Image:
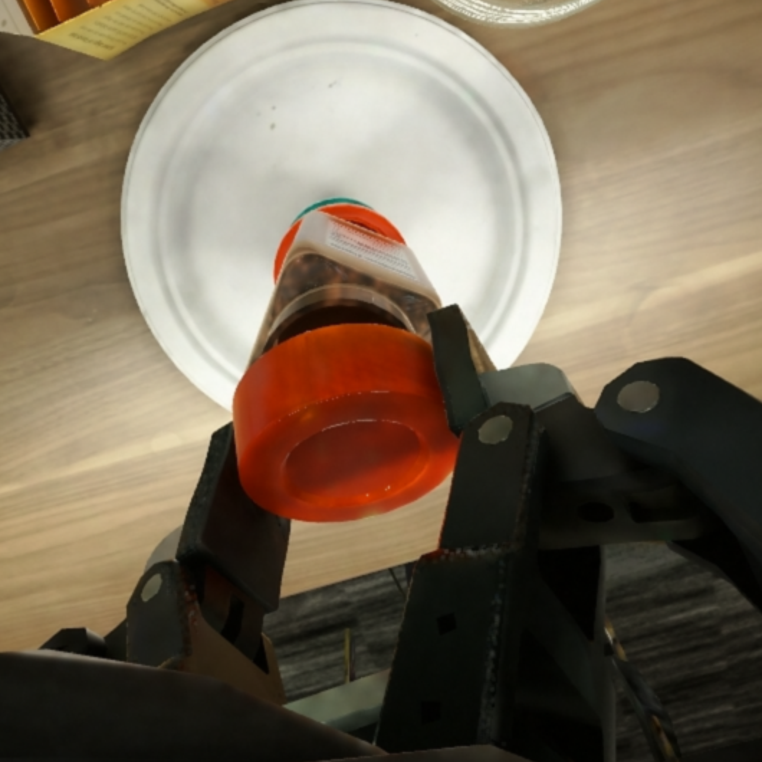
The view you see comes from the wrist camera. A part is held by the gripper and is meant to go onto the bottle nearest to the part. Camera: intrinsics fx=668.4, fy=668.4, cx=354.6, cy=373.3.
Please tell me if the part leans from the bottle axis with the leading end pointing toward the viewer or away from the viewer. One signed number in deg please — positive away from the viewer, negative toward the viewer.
-29
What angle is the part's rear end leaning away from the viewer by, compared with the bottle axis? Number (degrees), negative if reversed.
29
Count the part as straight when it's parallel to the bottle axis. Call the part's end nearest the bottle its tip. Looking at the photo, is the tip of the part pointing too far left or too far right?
It's pointing too far left.
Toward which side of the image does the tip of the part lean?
Left
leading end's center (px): (341, 400)
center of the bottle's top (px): (342, 381)
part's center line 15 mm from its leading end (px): (354, 461)
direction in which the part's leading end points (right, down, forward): [-0.17, -0.74, 0.64]
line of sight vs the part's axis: 52°
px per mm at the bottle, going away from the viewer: 4.2
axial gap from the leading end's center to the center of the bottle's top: 11.2 mm
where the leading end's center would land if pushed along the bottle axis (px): (341, 380)
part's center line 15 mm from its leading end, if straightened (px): (341, 432)
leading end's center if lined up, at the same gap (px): (342, 400)
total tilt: 30°
